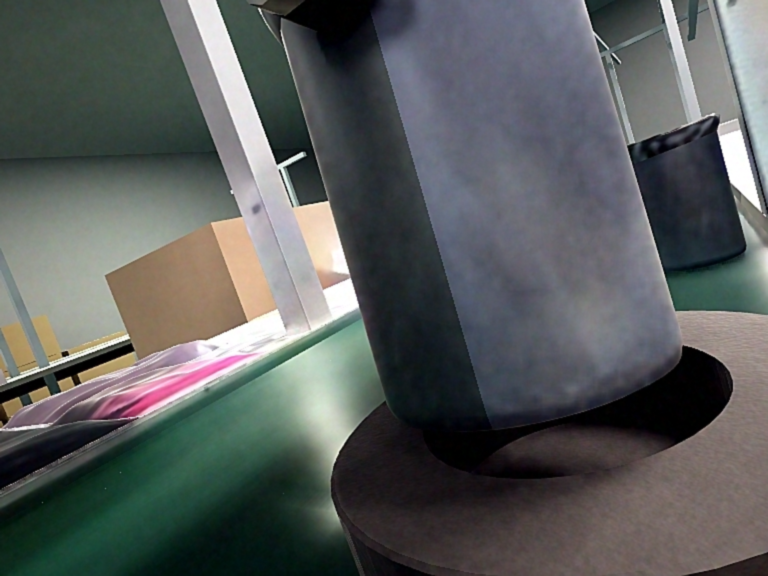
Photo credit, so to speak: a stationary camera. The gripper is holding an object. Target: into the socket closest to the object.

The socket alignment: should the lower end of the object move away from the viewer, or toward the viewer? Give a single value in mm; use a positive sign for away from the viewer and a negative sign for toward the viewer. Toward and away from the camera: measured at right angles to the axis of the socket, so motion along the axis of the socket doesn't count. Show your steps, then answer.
Bottom at [526, 381], socket at [559, 394]
Gap along the axis ≈ 6.1 mm
Pushed straight in, it lands at [535, 408]
Its miss has a component of 7.9 px toward the viewer
Scale that way ≈ 1.95 px/mm
Offset = 7.9 / 1.95 = 4.1 mm
Answer: 4.1
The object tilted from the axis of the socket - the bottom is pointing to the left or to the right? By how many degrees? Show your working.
Bottom at [526, 381]
50 mm back along its center line: [461, 156]
If it were straight, that would be at [454, 153]
The difference has a component of 5.2 px to the right
At about 4.96 px/mm, that's 5.2 / 4.96 = 1.0 mm
Its top leans asin(1.0 / 50) = 1° that way, so its bottom points to the left
Answer: left, 1°
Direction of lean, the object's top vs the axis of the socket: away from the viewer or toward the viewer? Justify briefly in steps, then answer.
Bottom at [526, 381]
50 mm back along its center line: [461, 156]
If it were straight, that would be at [454, 153]
The difference has a component of 3.2 px away from the viewer
At about 0.54 px/mm, that's 3.2 / 0.54 = 5.9 mm
Its top leans asin(5.9 / 50) = 7° that way, so its bottom points toward the viewer
Answer: away
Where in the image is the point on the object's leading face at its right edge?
[675, 349]
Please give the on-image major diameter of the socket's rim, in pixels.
313 px
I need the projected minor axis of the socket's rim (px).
128 px
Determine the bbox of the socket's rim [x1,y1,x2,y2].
[423, 339, 732, 478]
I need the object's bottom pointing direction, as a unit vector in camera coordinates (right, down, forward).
[0.28, 0.96, -0.01]
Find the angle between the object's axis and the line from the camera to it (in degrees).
76°
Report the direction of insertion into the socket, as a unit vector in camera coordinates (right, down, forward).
[0.32, 0.94, 0.10]
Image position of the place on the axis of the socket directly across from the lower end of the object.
[551, 368]
